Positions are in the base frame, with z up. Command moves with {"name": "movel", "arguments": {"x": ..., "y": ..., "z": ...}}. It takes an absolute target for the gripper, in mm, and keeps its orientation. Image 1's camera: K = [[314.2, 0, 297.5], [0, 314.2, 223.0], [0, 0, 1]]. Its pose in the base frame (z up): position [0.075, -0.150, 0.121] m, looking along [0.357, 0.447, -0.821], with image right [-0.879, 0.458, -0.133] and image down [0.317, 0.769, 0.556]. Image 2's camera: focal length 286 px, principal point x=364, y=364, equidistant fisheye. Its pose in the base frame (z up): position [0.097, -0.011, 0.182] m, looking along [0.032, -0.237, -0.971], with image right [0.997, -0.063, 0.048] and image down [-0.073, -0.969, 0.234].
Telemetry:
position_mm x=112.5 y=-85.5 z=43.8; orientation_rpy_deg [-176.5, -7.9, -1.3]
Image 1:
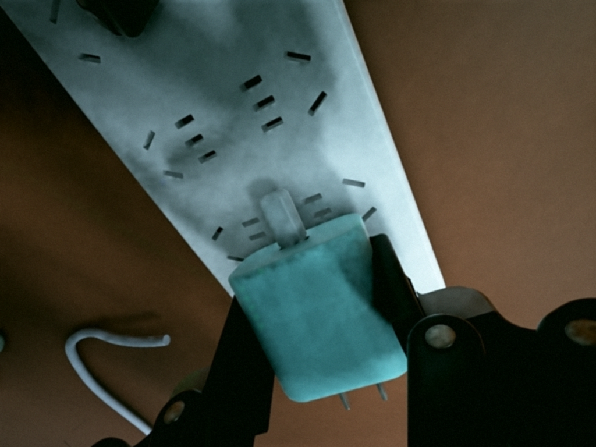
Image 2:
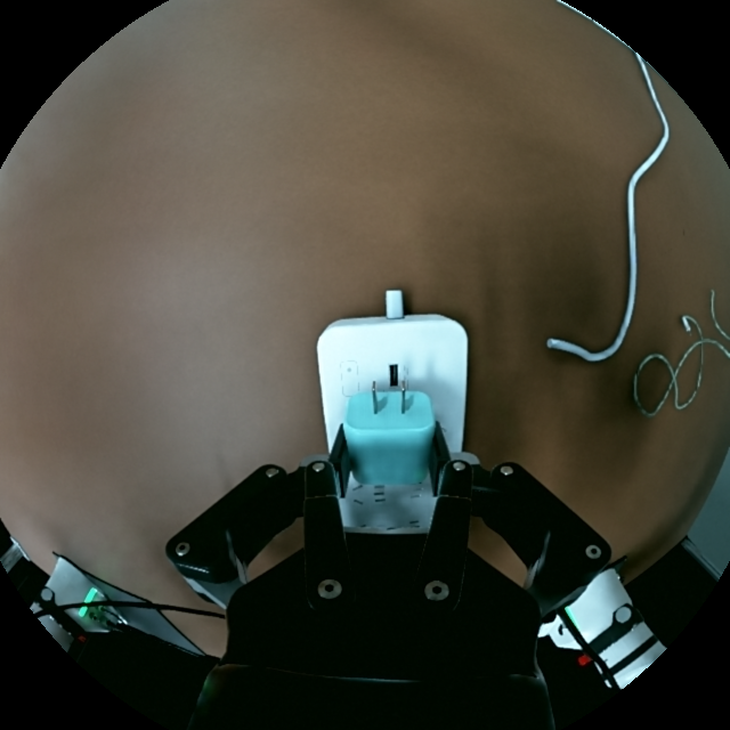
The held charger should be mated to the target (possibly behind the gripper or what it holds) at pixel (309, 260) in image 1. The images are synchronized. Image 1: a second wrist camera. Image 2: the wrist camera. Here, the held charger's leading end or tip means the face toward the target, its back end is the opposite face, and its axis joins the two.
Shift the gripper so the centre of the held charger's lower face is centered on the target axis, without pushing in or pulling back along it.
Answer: {"name": "movel", "arguments": {"x": 118.9, "y": -89.2, "z": 43.8}}
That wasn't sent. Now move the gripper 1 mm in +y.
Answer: {"name": "movel", "arguments": {"x": 112.5, "y": -84.5, "z": 43.8}}
